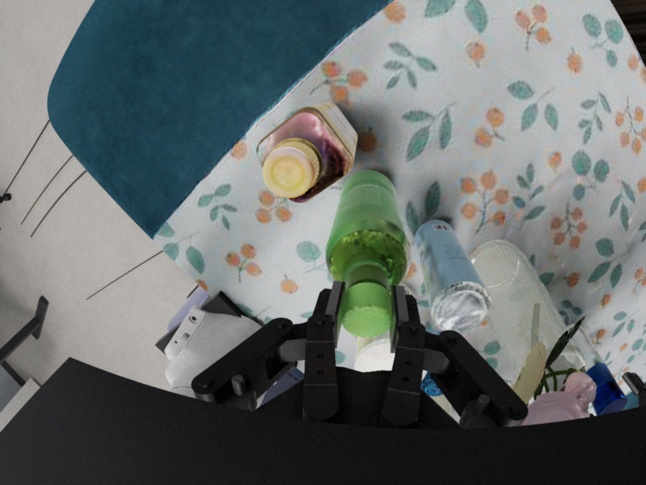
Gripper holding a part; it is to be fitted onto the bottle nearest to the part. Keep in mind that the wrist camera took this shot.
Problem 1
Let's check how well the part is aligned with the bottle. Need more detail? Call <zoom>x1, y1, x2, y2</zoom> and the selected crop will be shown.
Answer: <zoom>320, 240, 420, 340</zoom>
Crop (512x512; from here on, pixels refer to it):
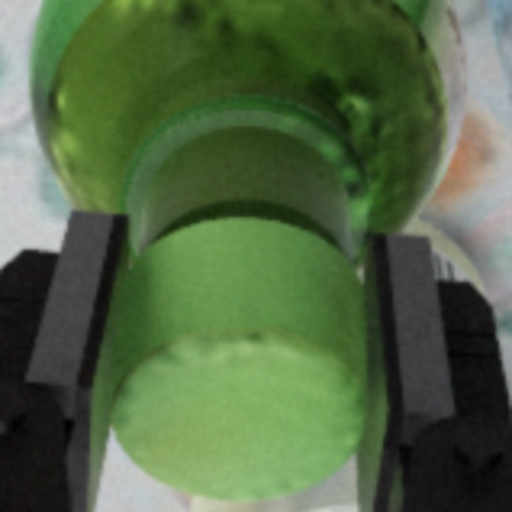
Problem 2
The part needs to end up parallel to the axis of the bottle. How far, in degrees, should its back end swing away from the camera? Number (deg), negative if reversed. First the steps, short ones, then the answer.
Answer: If it were straight, the part would be seen about 35° from end-on
It's seen about 45° from end-on
Its back end leans 45 - 35 = 10° farther from the camera, so its leading end points closer to the camera
Final answer: -10
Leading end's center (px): (241, 309)
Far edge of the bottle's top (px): (242, 381)
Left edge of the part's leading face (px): (117, 307)
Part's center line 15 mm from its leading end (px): (239, 405)
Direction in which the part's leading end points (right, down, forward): [0.11, -0.58, 0.81]
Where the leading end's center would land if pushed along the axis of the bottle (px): (242, 296)
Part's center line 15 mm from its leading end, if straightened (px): (239, 388)
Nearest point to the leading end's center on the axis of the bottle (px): (244, 306)
